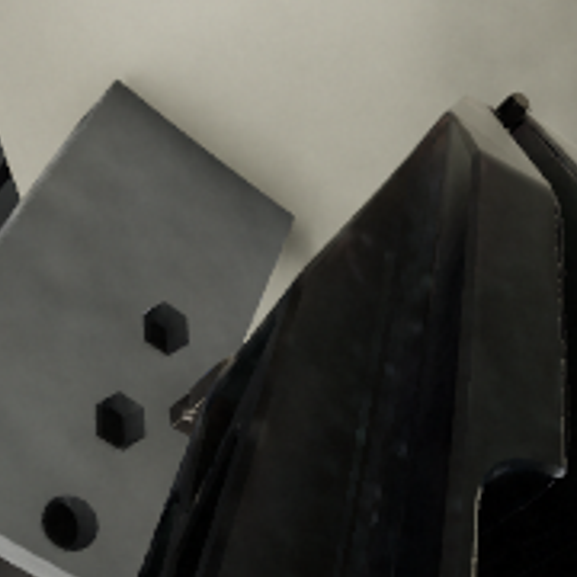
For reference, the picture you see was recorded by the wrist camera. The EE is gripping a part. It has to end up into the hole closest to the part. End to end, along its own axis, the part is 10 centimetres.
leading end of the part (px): (184, 419)
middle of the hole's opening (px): (120, 421)
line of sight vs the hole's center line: 26°
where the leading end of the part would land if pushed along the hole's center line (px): (119, 442)

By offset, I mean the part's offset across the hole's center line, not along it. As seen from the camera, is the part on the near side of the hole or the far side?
near

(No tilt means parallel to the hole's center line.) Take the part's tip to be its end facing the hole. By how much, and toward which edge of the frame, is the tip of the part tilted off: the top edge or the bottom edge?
9° toward the bottom edge

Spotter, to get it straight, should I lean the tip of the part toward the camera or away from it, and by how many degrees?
Toward the camera, 4°

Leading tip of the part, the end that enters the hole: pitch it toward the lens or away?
Toward the lens

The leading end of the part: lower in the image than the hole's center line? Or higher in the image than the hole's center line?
lower

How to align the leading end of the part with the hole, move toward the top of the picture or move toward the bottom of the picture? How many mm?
4 mm up
